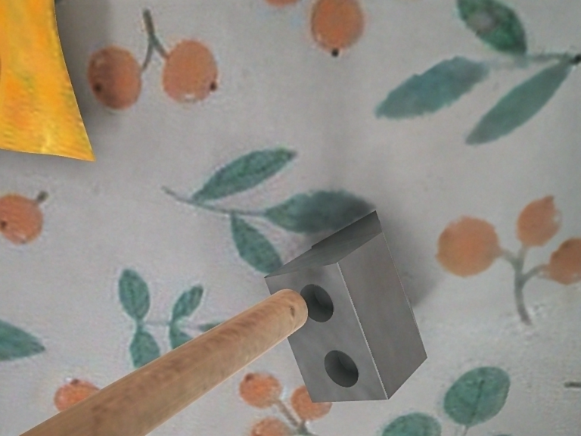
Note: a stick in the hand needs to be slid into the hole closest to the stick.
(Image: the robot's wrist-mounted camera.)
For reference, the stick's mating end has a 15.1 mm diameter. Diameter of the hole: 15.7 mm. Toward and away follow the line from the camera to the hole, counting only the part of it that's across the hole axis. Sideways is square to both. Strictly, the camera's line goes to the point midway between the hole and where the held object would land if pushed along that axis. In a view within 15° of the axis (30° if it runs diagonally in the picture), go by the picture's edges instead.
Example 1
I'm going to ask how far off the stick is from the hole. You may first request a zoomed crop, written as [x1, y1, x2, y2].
[130, 206, 360, 436]
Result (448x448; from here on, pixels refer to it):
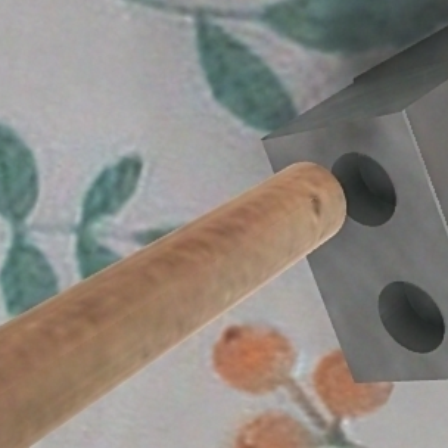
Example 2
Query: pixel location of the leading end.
(311, 200)
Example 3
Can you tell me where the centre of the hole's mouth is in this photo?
(362, 189)
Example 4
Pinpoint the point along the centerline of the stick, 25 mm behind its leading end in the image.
(245, 242)
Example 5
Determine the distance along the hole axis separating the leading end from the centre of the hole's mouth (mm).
17.8
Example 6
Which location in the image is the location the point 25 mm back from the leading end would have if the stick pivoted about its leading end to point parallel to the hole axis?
(227, 259)
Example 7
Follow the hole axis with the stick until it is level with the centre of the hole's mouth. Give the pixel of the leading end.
(364, 163)
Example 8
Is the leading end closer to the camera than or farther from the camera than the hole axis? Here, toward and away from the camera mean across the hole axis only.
closer
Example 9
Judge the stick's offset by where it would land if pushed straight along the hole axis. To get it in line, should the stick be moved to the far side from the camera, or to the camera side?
To the far side from the camera, 4.5 mm.
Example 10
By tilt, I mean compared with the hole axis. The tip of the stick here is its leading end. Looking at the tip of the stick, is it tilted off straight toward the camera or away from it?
Away
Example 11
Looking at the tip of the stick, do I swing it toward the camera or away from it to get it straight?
Toward
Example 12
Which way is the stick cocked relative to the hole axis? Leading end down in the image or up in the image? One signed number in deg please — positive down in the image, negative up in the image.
1
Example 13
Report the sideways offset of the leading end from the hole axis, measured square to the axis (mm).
6.0
